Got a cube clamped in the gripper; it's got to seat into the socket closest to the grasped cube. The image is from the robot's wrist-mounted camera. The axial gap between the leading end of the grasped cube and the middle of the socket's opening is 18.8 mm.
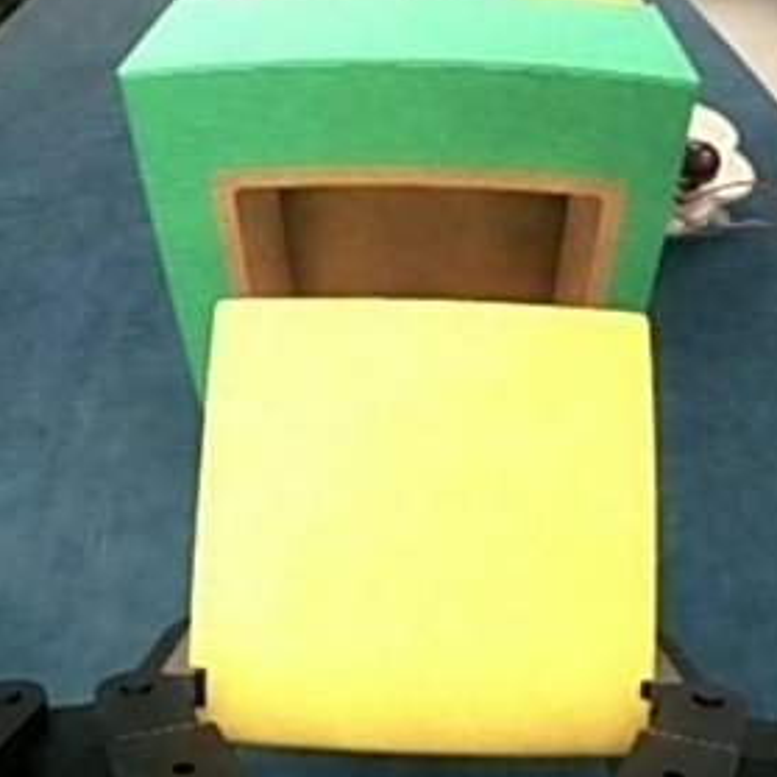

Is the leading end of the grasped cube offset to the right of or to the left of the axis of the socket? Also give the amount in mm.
2.7 mm right
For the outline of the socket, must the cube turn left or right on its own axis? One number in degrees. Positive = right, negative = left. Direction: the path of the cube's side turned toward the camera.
-1
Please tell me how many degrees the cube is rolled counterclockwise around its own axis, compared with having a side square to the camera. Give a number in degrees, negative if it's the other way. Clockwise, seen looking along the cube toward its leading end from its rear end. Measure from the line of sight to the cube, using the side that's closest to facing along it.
-1
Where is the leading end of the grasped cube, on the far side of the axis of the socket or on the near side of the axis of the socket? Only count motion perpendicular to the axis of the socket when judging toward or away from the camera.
near side
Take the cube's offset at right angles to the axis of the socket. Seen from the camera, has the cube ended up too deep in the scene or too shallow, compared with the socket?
Too shallow
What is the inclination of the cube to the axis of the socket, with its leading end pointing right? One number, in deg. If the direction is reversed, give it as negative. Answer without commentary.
-1
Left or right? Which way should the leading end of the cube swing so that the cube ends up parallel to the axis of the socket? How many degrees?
1° right
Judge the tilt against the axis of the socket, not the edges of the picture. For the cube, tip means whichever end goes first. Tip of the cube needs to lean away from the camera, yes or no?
Yes
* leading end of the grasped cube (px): [427, 375]
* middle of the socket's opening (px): [416, 327]
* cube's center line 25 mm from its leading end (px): [424, 498]
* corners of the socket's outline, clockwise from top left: [231, 185], [606, 195], [557, 442], [274, 431]
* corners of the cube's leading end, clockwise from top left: [215, 295], [650, 310], [566, 433], [278, 423]
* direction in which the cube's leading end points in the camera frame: [0.03, -0.99, 0.16]
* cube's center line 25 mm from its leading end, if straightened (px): [422, 474]
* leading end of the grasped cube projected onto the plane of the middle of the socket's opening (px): [429, 314]
